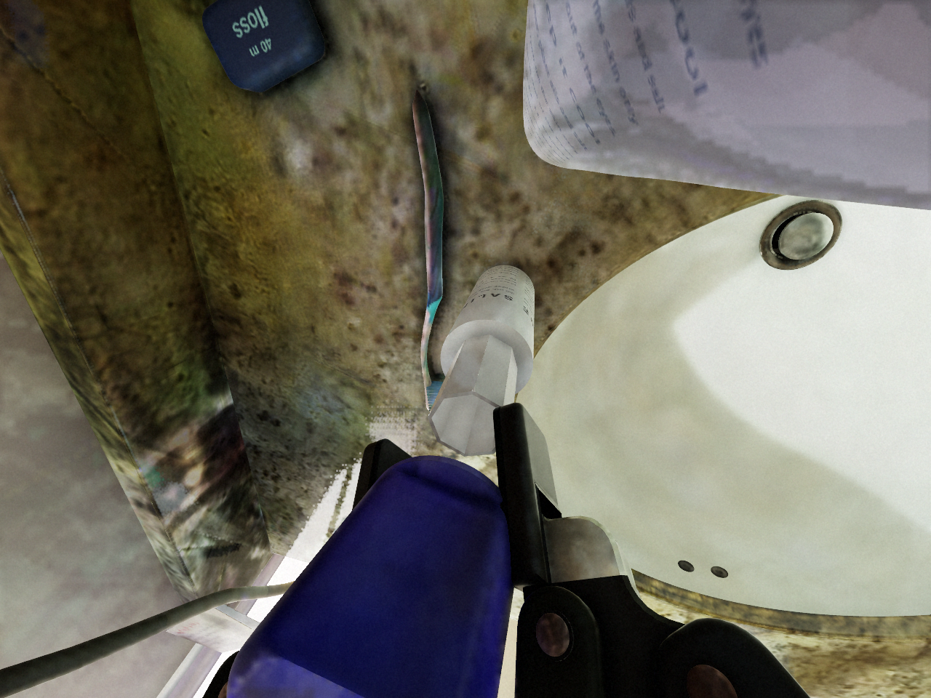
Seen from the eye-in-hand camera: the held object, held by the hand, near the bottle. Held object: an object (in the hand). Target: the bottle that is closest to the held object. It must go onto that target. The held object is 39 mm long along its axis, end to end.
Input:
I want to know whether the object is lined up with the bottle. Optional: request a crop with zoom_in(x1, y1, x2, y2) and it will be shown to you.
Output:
zoom_in(250, 260, 680, 690)
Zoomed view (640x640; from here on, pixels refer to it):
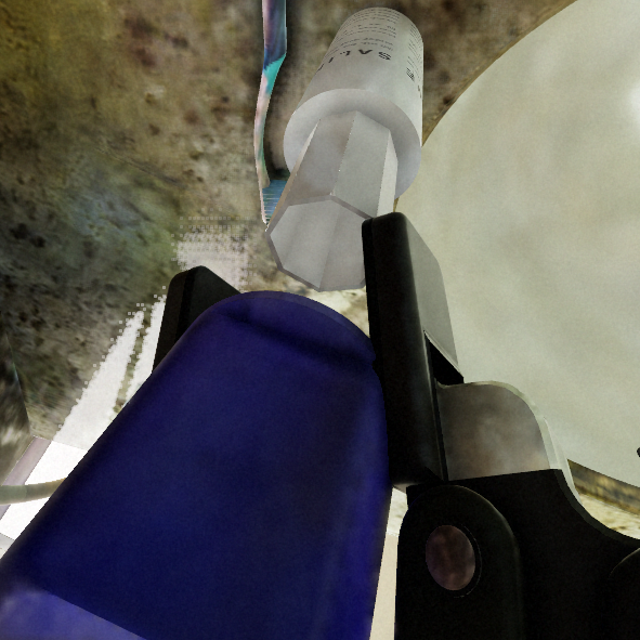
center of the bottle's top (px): [324, 246]
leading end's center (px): [283, 397]
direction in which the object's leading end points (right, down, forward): [0.24, -0.21, 0.95]
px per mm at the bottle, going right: 5.3
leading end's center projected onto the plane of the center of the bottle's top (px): [317, 271]

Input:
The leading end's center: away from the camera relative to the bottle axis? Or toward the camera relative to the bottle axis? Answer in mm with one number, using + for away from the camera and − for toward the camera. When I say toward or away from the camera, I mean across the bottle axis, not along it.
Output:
7

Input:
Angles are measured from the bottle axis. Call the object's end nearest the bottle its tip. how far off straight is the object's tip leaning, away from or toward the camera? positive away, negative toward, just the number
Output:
+13°

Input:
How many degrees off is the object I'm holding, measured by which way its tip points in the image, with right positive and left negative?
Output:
7°

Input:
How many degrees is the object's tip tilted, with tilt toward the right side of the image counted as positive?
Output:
7°
